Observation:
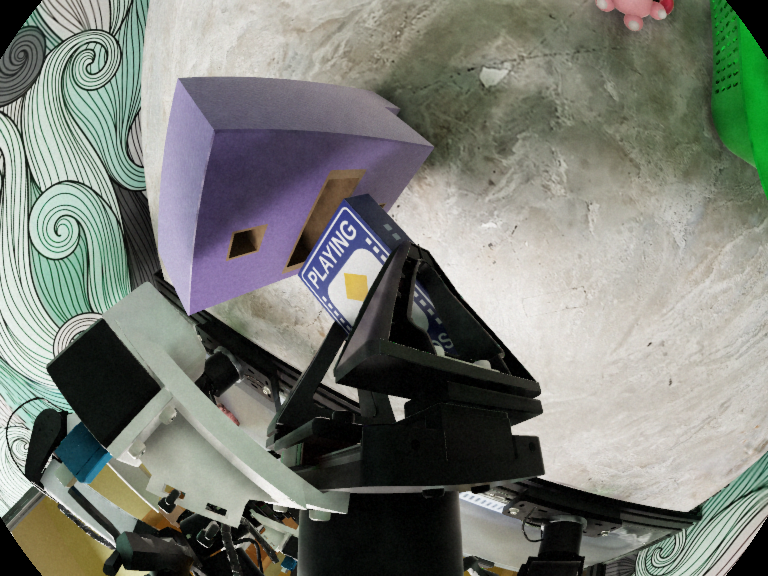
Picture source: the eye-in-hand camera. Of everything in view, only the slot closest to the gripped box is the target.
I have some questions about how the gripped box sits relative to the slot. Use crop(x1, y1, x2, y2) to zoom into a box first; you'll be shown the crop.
crop(230, 130, 420, 320)
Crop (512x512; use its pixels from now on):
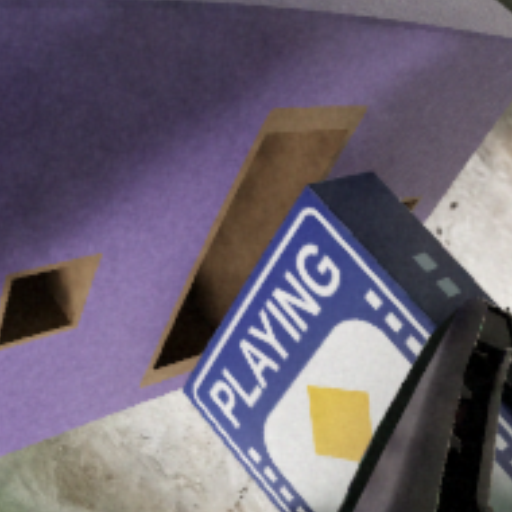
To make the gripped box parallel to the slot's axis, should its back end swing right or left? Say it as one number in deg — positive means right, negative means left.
0
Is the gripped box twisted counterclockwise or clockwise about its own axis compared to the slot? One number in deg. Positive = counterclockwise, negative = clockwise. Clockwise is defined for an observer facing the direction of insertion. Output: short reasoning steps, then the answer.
Across its leading end, its midline runs from (211, 375) to (340, 174)
Matched to the slot, that would run from (210, 376) to (341, 174)
So it's rolled about 0°
Final answer: 0
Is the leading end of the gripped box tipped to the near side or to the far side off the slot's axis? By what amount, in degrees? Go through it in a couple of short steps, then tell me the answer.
If it were straight, the gripped box would be seen about 65° from end-on
It's seen about 70° from end-on
Its back end leans 70 - 65 = 5° to the far side, so its leading end points to the near side
Final answer: 5° to the near side
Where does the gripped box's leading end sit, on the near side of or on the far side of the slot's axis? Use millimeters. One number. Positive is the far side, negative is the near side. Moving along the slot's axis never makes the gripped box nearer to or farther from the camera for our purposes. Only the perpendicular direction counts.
2.5
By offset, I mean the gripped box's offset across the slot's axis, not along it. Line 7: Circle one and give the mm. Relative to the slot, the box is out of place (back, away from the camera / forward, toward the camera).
Back, away from the camera, 2.5 mm
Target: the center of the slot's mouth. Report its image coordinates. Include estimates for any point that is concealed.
(242, 255)
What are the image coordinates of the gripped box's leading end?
(267, 285)
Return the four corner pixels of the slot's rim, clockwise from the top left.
(266, 133), (349, 128), (226, 346), (151, 370)
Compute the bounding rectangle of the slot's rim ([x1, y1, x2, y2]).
[151, 128, 349, 370]
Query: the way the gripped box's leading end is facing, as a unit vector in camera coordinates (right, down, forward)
[-0.65, -0.75, 0.11]
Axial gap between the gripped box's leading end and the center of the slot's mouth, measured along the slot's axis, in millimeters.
7.6 mm
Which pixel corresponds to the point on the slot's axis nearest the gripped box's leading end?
(264, 281)
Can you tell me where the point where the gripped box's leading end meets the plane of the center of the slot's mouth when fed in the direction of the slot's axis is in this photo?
(246, 260)
